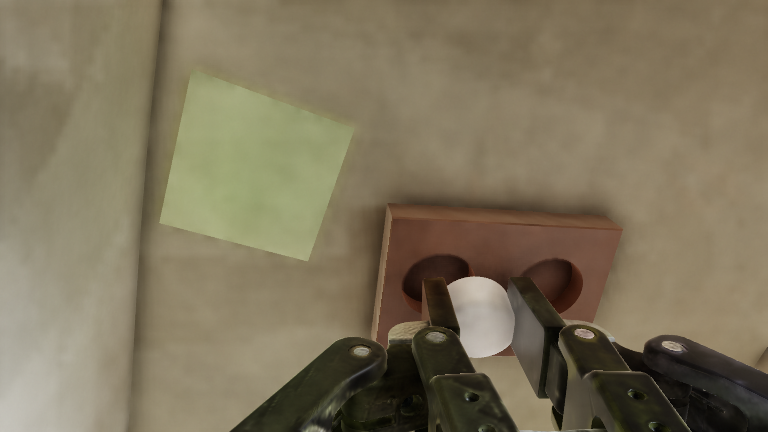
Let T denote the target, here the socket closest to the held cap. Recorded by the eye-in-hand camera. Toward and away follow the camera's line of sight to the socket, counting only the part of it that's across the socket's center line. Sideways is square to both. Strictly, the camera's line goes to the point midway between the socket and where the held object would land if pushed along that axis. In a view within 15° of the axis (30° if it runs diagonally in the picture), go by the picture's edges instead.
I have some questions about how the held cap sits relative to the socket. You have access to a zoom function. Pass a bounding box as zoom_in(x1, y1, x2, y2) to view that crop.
zoom_in(350, 170, 580, 400)
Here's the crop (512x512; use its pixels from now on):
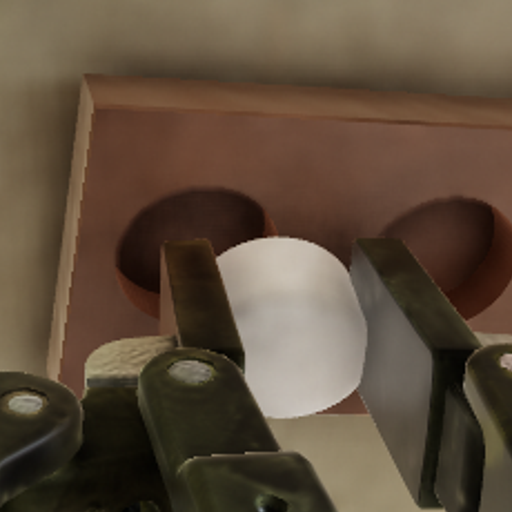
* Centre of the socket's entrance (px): (197, 257)
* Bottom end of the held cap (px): (273, 301)
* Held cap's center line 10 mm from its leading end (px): (283, 342)
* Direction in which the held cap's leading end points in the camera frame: [0.01, -0.45, 0.89]
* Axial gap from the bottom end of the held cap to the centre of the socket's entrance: 7.3 mm
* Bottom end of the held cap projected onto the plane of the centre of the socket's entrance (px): (260, 275)
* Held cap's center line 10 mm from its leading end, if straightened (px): (292, 339)
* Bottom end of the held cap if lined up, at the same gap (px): (208, 282)
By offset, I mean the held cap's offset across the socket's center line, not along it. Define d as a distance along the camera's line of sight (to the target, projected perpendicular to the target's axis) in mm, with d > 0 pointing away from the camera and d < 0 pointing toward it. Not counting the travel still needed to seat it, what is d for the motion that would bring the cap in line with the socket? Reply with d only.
-8.2
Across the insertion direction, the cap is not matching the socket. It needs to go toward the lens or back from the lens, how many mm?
Toward the lens, 8.2 mm.
